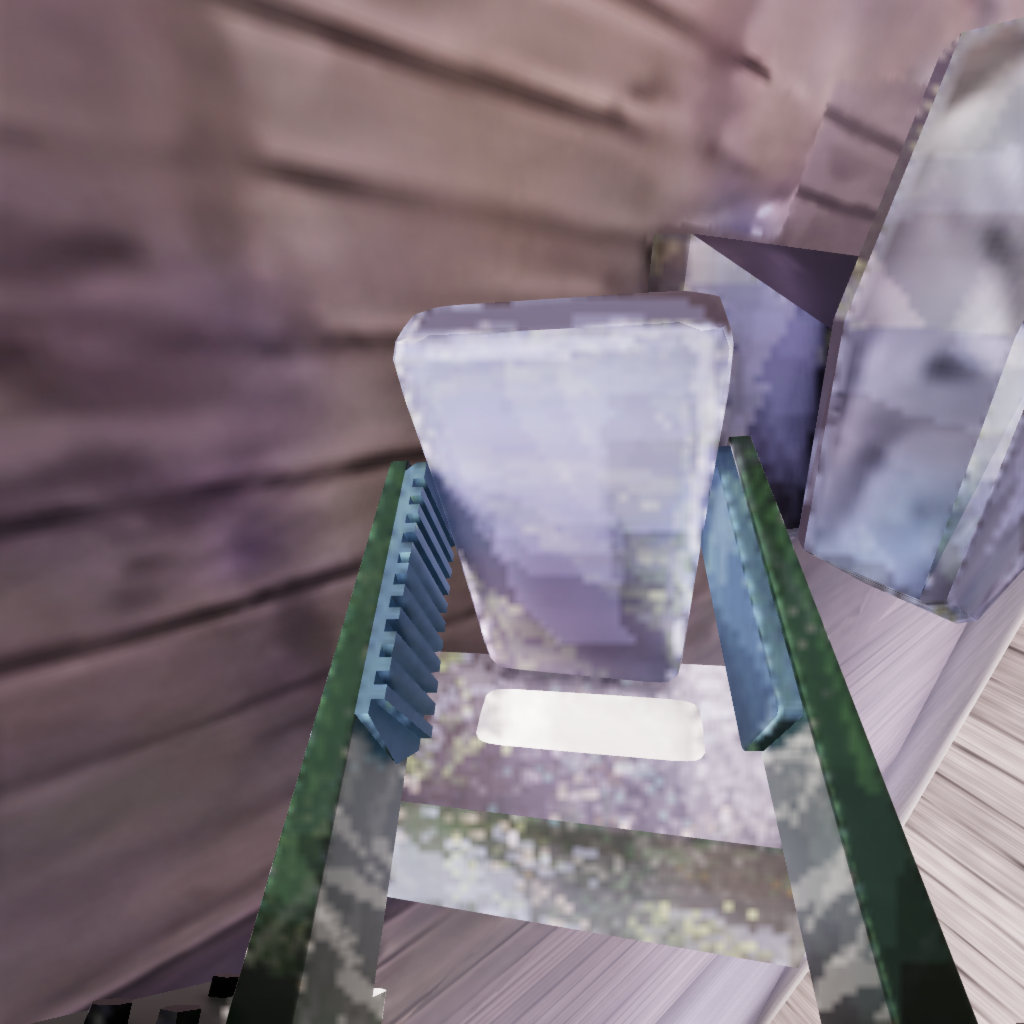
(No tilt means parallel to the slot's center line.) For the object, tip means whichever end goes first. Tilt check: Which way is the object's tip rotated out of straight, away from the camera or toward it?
The tip is rotated 11° away from the camera.
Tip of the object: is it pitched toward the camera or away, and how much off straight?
Away, 11°
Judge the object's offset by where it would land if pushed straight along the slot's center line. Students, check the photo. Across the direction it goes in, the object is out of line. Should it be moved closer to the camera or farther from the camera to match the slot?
Closer
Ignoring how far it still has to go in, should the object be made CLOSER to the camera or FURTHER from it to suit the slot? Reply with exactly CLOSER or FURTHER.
CLOSER
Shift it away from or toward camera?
Toward
